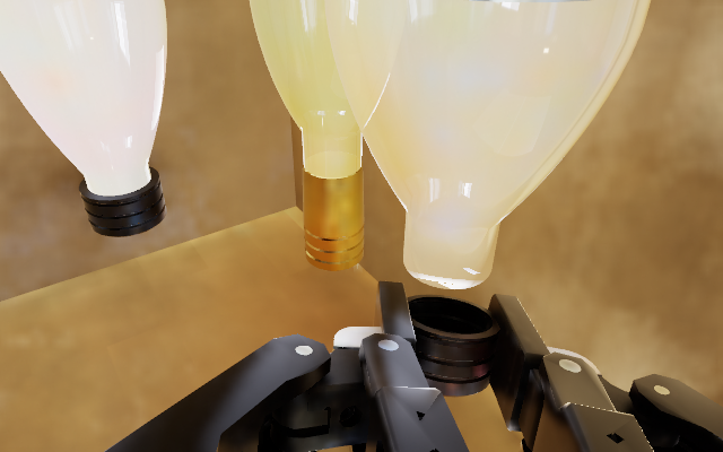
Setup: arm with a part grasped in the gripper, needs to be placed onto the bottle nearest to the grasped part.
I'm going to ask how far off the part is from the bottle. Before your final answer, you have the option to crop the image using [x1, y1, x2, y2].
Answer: [340, 210, 580, 450]
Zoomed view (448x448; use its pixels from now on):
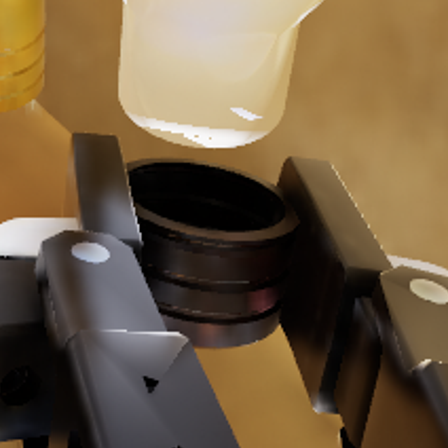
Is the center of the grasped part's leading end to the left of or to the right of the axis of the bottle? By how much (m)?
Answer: Right, 0.002 m
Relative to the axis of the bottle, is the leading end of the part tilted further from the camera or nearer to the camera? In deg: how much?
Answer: Further, 20°
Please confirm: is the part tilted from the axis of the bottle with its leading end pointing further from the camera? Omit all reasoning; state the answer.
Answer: Yes
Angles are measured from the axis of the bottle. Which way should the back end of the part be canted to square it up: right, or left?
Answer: It should be canted right.
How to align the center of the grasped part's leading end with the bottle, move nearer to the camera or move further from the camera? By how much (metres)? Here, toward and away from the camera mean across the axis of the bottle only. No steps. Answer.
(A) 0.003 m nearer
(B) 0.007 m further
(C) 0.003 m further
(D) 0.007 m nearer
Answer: B
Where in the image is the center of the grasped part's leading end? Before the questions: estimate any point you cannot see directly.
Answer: (203, 194)
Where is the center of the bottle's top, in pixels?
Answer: (200, 94)
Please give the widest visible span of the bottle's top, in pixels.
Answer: 165 px
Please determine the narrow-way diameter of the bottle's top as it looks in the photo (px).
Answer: 97 px
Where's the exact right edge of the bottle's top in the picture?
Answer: (285, 106)
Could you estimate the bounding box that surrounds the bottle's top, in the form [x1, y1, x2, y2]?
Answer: [119, 48, 282, 147]
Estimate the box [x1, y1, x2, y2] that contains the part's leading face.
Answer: [107, 156, 301, 239]
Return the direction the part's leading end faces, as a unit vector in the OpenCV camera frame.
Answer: [0.12, -0.96, -0.26]
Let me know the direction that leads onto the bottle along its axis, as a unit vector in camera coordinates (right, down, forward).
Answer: [0.01, -0.83, -0.55]
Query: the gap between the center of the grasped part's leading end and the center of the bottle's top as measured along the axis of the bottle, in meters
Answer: 0.014 m
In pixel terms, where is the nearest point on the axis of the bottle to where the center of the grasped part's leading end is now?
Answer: (192, 162)
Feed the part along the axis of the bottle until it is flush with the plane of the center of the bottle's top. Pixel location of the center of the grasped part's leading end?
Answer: (212, 125)
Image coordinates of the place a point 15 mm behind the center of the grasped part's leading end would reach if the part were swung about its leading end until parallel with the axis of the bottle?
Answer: (194, 263)
